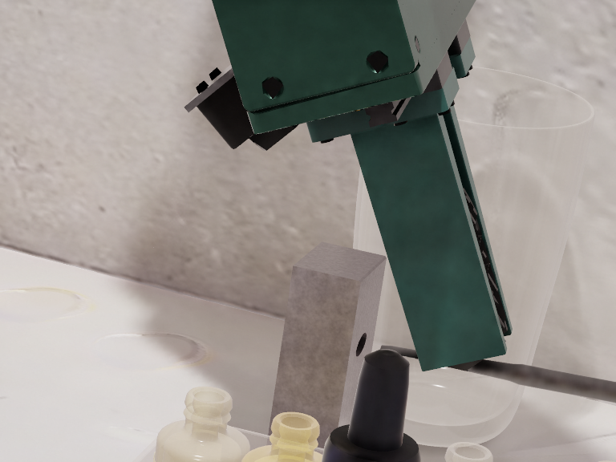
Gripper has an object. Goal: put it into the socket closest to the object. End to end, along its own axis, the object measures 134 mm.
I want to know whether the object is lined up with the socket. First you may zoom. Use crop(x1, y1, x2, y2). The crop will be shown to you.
crop(310, 300, 410, 400)
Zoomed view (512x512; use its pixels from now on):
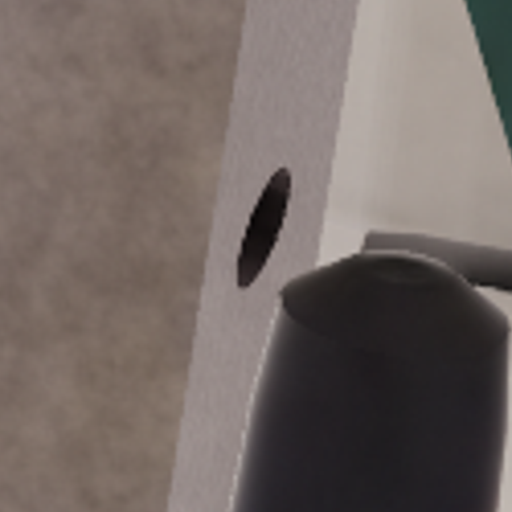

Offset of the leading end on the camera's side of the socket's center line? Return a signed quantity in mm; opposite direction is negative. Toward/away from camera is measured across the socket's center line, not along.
5

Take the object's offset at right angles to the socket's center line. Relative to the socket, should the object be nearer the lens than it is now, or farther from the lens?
Farther

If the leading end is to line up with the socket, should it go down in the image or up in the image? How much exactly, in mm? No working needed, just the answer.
0 mm

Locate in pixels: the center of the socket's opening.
(263, 227)

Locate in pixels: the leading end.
(363, 244)

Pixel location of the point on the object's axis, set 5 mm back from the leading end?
(451, 260)

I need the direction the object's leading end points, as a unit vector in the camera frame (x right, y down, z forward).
[-0.97, -0.18, 0.13]

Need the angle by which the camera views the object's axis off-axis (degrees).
85°

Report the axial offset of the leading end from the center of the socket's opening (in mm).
7 mm

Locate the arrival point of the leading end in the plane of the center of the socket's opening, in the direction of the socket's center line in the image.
(248, 216)
